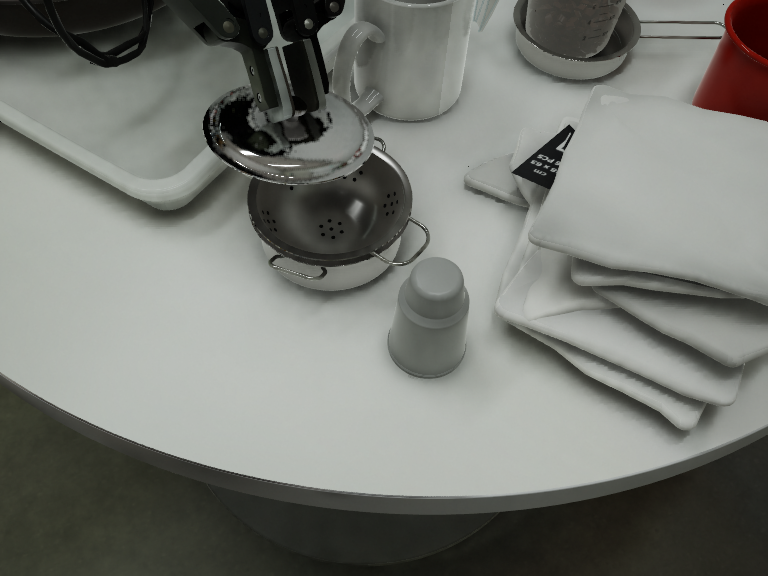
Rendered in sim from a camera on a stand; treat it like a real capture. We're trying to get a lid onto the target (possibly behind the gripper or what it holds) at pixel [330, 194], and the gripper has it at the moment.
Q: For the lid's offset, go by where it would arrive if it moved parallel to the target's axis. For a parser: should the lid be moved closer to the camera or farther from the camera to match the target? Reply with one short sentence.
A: It should be moved closer to the camera.
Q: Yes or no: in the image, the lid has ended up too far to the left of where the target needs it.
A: Yes
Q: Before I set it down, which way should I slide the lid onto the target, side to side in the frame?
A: Right
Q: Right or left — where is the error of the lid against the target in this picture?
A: Left
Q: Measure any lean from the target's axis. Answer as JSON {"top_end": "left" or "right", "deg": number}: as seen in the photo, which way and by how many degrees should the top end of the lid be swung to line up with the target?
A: {"top_end": "left", "deg": 8}
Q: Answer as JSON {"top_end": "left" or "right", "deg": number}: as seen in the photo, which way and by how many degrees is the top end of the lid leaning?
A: {"top_end": "right", "deg": 8}
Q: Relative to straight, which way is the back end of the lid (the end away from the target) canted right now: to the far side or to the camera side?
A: Far side
